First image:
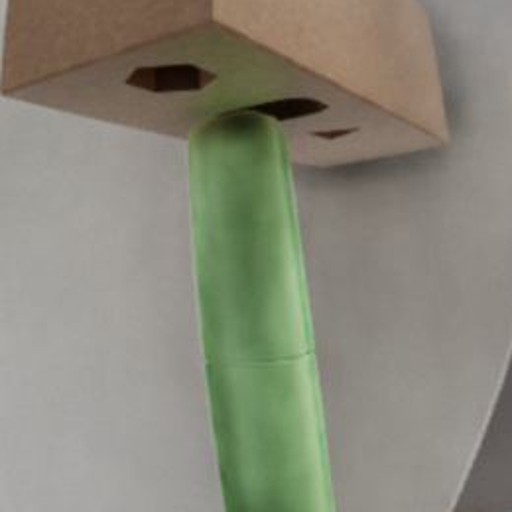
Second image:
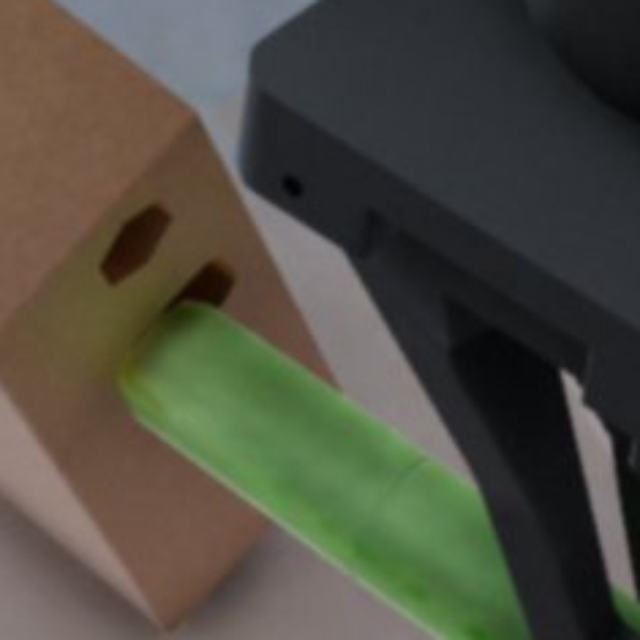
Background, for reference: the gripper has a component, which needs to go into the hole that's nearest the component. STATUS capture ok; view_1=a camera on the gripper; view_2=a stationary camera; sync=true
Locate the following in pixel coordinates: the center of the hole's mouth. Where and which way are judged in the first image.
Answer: [270, 113]
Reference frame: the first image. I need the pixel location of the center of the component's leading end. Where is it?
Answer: [233, 119]
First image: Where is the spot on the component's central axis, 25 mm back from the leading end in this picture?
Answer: [248, 276]
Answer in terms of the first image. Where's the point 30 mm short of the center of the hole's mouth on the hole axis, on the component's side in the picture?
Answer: [286, 301]
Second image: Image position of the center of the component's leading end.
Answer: [150, 345]
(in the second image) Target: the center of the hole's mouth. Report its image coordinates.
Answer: [181, 320]
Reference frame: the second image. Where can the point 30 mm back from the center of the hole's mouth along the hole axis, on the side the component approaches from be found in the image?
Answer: [366, 469]
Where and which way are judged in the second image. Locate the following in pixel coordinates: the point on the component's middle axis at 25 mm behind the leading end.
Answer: [311, 459]
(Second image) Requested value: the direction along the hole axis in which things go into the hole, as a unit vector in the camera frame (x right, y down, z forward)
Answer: [-0.72, -0.58, 0.38]
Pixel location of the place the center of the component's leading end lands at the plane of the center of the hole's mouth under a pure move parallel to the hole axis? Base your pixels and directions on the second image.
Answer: [146, 342]
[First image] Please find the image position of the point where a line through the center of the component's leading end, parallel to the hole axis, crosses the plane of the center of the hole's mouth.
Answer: [232, 115]
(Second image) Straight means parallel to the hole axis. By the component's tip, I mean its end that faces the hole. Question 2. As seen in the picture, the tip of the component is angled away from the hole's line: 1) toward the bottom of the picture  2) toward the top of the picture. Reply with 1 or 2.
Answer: 1
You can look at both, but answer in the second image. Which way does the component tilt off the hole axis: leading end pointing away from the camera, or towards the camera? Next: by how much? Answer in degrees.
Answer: 1° away
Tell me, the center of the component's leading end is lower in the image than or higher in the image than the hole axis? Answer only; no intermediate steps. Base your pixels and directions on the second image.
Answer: lower
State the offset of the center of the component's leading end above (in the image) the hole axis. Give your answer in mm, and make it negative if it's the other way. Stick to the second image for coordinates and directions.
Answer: -4.5
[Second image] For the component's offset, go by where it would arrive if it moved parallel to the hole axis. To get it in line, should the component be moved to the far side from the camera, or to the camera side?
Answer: To the far side from the camera, 4.0 mm.
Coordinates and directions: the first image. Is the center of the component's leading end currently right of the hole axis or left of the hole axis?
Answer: left
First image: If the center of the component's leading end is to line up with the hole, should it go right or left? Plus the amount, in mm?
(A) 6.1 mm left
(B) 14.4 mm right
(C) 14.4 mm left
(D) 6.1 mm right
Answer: D
